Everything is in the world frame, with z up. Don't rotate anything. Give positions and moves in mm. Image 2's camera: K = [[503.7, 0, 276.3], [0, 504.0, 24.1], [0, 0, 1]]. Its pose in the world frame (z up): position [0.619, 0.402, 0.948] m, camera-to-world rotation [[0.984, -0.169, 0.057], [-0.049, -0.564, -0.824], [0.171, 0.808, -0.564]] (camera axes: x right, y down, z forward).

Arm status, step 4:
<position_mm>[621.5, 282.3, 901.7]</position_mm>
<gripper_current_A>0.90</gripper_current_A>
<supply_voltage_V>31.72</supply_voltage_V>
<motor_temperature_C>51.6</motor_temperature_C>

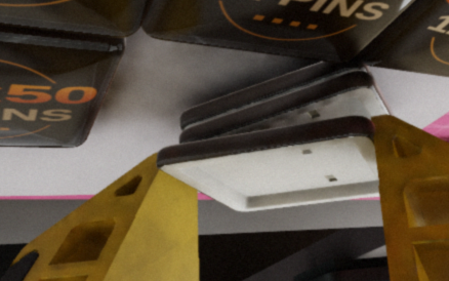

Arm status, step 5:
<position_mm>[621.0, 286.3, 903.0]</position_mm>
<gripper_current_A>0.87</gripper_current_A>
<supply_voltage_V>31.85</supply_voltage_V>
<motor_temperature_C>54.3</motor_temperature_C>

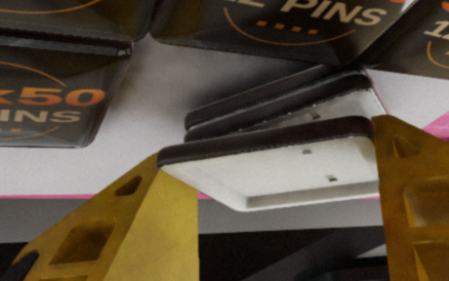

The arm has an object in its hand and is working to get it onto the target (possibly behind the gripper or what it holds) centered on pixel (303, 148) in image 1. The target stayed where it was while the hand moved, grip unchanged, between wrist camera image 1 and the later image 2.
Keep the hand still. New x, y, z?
[621.0, 286.3, 903.0]
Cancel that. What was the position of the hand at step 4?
[621.5, 282.3, 901.7]
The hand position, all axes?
[621.0, 286.3, 903.0]
